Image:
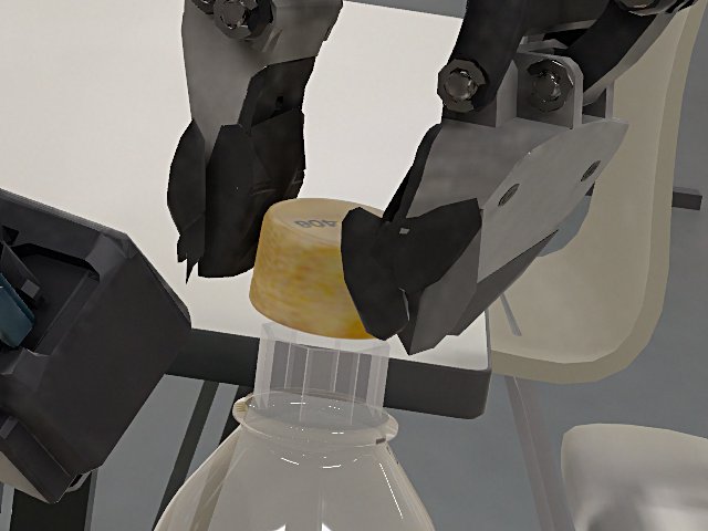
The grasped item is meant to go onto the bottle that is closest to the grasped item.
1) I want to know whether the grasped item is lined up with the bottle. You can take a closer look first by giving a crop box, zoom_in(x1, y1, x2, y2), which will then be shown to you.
zoom_in(190, 150, 460, 420)
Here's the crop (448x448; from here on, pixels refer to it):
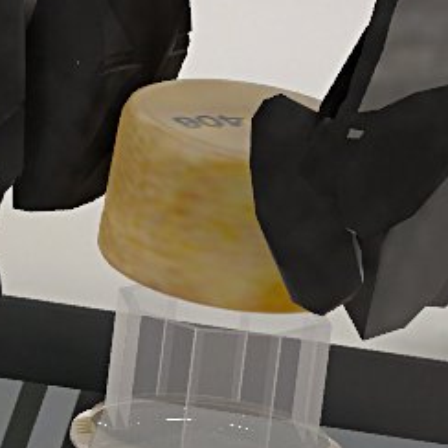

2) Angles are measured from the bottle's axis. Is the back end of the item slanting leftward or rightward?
It slants rightward.

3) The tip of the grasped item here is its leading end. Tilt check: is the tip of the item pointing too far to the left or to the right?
left

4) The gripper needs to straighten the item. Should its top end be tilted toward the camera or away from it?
away

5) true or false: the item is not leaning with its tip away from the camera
false

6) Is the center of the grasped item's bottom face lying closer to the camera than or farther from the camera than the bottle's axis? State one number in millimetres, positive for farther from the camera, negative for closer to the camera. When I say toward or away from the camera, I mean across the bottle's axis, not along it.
5.1

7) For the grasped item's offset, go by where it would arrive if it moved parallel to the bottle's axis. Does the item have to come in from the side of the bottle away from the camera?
Yes

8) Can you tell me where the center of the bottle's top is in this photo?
(224,305)

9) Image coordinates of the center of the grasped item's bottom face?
(228,265)

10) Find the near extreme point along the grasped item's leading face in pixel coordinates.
(221,310)

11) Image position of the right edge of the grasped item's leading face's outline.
(359,287)

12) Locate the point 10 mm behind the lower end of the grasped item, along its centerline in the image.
(242,180)

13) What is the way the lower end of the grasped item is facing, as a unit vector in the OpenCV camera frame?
[-0.17, 0.93, 0.32]

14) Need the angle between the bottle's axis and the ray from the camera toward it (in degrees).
75

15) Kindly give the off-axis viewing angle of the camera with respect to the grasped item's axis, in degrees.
71

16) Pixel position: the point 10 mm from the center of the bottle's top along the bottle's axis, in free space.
(235,216)

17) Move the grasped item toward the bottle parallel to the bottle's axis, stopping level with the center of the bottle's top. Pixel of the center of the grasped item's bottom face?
(224,293)

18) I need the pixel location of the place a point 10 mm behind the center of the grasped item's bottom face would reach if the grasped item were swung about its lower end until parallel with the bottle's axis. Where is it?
(239,177)

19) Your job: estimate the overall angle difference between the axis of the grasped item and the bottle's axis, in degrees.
6
